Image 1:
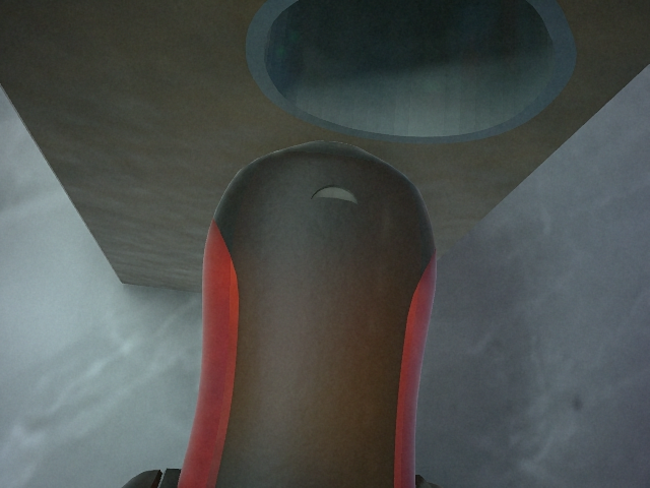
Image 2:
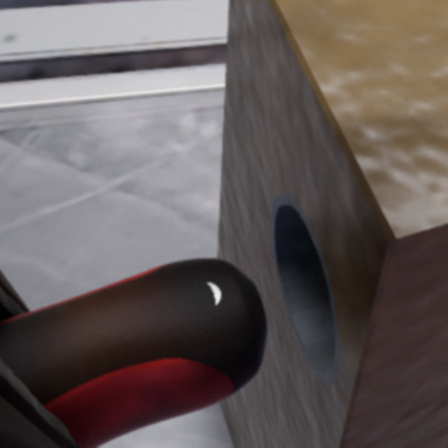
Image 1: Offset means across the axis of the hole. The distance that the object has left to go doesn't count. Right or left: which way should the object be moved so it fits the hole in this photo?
right
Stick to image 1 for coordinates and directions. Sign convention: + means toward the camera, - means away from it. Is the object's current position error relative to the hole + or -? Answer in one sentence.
The error is -.
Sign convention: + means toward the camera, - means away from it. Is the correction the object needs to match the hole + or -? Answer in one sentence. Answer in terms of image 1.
The correction is +.
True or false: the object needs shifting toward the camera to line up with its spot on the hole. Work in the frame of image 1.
True
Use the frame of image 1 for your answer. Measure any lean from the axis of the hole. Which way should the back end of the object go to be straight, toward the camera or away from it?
Toward the camera, by 6°.
